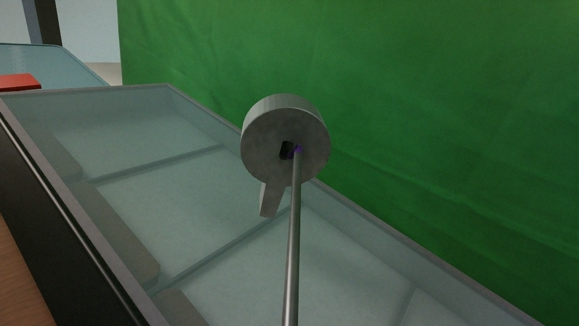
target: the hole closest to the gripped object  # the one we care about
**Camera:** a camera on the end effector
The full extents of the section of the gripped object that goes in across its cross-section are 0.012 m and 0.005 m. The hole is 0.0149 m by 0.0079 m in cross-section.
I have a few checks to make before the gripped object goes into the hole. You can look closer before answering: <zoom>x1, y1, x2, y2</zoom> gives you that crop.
<zoom>240, 110, 340, 210</zoom>
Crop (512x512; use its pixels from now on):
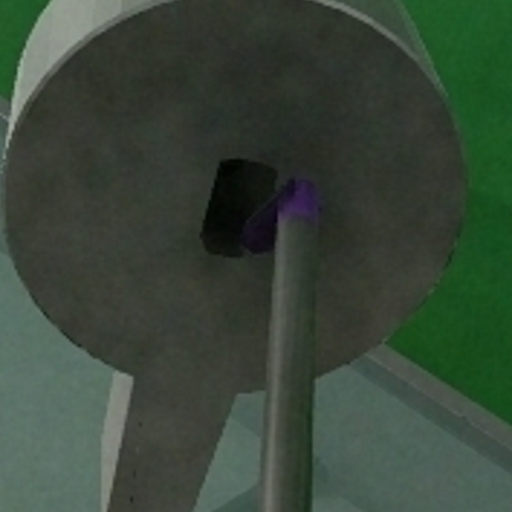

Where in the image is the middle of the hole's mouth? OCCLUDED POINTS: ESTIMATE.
(237, 209)

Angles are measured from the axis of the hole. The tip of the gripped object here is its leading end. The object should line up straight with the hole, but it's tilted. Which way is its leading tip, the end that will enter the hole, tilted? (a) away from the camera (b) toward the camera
a

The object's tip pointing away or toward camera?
away

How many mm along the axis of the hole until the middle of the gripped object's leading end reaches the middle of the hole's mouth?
2.2 mm

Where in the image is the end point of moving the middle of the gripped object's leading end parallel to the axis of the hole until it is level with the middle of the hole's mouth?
(279, 200)

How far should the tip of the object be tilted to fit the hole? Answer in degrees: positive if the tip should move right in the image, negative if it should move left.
-7°

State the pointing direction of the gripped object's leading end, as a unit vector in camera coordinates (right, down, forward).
[0.05, -0.52, 0.85]

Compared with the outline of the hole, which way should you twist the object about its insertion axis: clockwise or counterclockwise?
Twist it counterclockwise.

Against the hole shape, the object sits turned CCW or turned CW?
CW

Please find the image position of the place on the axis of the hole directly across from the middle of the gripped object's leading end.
(238, 217)

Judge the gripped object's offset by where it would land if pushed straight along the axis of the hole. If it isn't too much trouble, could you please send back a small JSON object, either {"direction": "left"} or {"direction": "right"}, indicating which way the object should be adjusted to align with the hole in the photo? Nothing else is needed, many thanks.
{"direction": "left"}

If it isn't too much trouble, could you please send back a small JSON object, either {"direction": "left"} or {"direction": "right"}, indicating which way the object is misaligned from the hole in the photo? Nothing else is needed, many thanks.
{"direction": "right"}

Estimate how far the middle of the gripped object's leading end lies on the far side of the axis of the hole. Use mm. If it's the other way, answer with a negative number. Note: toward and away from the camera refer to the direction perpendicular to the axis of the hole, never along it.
-0.3

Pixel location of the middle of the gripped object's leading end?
(280, 209)
